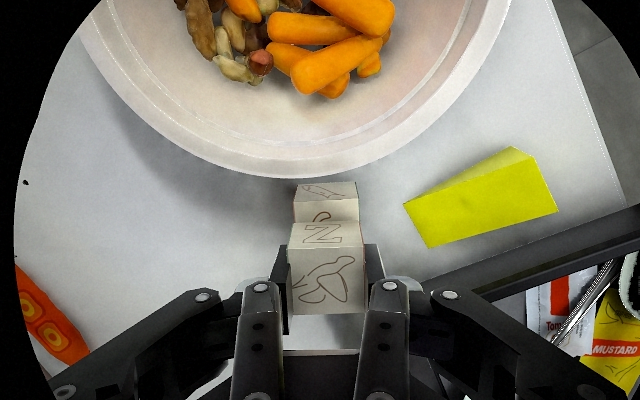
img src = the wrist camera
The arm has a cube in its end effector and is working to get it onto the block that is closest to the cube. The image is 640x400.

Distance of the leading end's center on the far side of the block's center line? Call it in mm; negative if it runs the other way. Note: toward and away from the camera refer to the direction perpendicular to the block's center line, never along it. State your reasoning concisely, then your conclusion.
Leading end at (327, 251), block at (327, 230)
Gap along the axis ≈ 2.7 mm
Pushed straight on, it lands at (327, 248)
Its miss has a component of 18.3 px away from the camera
Scale that way ≈ 1.98 px/mm
Offset = 18.3 / 1.98 = 9.2 mm
So: 9.2
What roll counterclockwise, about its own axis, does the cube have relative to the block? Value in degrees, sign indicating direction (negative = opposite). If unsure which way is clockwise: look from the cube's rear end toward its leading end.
-1
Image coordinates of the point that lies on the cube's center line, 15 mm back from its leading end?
(327, 265)
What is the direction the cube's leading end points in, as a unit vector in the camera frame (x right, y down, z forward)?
[0.02, -0.30, 0.95]
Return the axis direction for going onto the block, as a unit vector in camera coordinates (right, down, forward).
[0.02, -0.31, 0.95]
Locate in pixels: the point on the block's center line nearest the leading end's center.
(327, 232)
